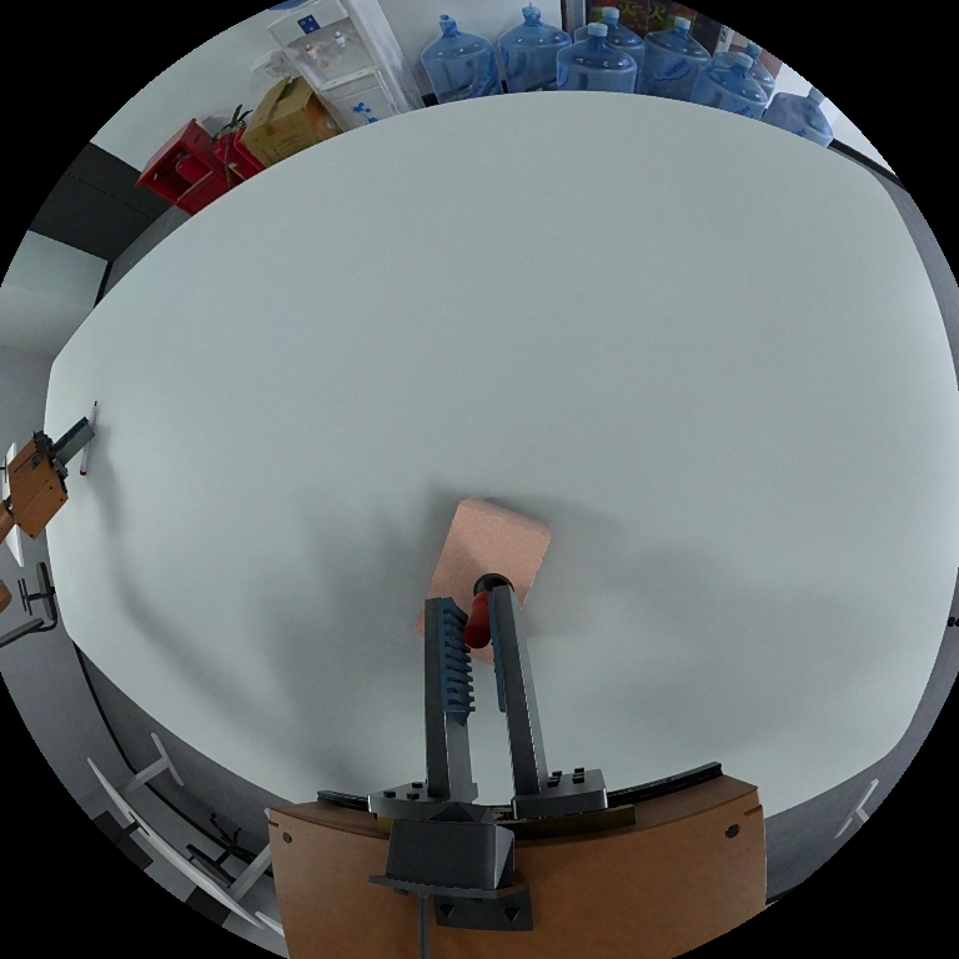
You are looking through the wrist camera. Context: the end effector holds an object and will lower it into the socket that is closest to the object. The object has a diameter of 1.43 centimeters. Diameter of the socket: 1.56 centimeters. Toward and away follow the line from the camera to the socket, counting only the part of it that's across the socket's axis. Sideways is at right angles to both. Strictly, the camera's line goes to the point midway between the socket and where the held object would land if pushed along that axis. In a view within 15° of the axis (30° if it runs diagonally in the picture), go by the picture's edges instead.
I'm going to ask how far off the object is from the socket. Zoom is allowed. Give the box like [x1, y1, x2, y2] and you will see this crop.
[430, 530, 560, 660]
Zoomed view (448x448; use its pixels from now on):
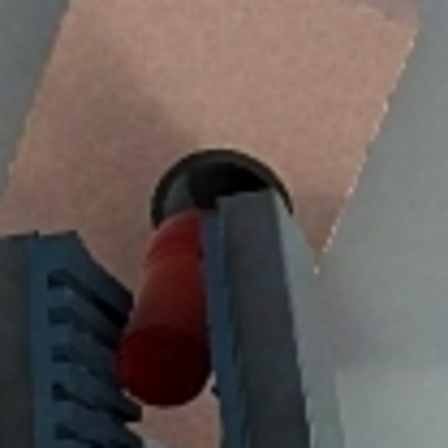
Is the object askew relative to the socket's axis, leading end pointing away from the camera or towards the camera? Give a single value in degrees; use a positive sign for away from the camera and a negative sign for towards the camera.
0
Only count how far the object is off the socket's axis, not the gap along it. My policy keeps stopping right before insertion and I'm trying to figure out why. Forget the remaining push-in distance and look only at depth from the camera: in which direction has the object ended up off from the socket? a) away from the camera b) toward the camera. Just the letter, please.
a
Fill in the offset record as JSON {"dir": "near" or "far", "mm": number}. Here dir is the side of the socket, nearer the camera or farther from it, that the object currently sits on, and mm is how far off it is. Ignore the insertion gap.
{"dir": "far", "mm": 3.6}
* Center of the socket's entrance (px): (221, 215)
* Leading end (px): (202, 259)
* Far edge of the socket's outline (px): (200, 264)
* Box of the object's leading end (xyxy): [148, 208, 258, 307]
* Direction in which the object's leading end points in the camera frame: [0.16, -0.03, 0.99]
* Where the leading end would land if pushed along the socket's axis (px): (212, 238)
